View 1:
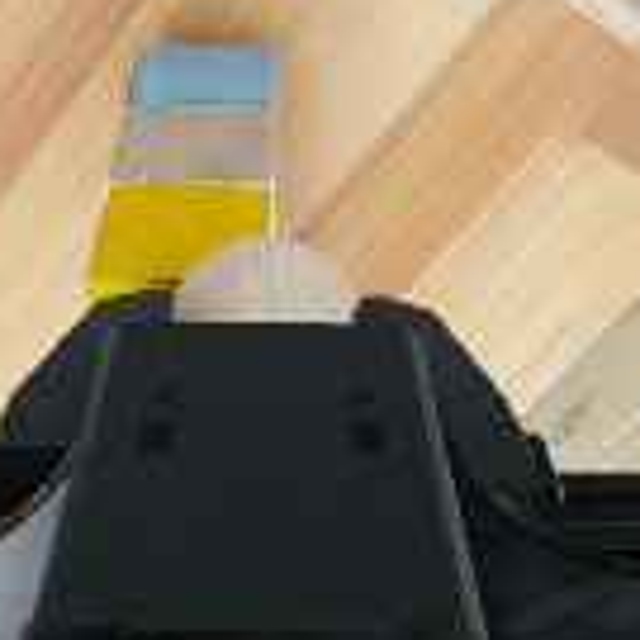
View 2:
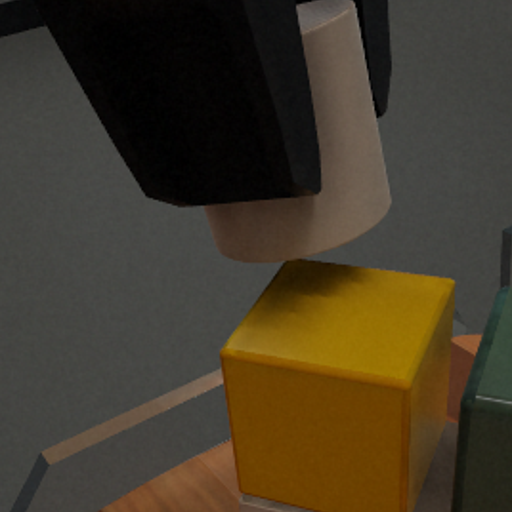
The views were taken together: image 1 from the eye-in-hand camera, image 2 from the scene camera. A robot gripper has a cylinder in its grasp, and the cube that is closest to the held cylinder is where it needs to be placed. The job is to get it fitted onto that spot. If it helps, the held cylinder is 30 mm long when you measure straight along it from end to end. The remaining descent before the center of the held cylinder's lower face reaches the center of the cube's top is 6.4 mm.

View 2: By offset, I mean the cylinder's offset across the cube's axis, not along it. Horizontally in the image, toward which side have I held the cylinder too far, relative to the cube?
The left.

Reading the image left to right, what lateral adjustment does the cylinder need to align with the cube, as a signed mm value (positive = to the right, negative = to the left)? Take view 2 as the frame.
+5 mm

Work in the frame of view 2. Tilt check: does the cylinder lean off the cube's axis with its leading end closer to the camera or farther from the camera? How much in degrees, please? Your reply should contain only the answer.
closer, 5 degrees

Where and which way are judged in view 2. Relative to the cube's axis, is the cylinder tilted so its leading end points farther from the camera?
no

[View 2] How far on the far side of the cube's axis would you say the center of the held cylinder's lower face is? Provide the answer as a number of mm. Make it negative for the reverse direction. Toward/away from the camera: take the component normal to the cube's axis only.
17

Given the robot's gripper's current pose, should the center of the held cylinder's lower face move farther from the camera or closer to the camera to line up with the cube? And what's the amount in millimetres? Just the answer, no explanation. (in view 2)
closer, 17 mm

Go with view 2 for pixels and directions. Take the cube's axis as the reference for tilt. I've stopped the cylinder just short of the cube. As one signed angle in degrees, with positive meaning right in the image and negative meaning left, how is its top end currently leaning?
-10°
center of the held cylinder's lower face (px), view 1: (265, 323)
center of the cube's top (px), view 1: (175, 353)
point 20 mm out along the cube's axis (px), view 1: (164, 439)
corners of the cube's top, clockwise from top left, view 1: (84, 277), (266, 282), (262, 423), (89, 419)
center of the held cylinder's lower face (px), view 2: (301, 222)
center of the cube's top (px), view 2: (340, 311)
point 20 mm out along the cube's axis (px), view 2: (337, 185)
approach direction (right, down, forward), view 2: [0.12, 0.79, 0.61]
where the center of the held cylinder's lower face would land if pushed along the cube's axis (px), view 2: (303, 256)
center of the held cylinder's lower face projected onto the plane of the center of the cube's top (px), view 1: (266, 298)
